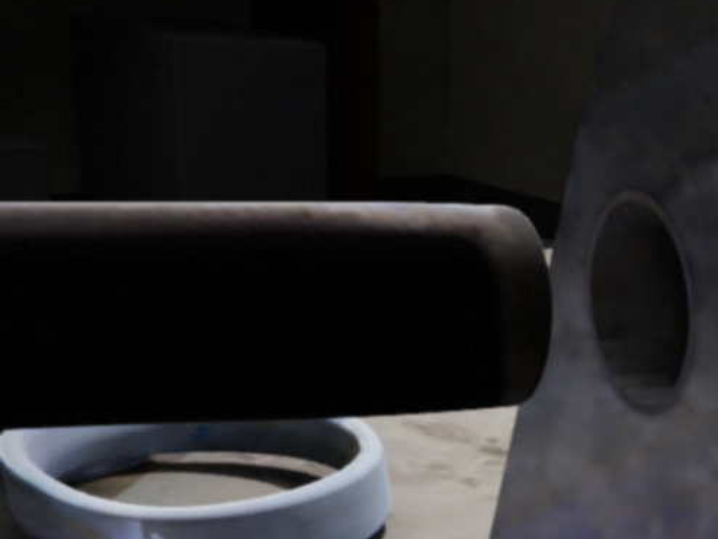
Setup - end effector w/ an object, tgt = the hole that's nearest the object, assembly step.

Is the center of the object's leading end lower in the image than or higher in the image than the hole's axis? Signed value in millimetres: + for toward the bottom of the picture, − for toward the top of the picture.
0.2
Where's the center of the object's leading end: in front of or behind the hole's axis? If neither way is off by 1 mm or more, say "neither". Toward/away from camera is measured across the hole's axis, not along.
Behind
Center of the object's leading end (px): [517, 307]
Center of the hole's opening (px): [637, 305]
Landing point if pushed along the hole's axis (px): [615, 307]
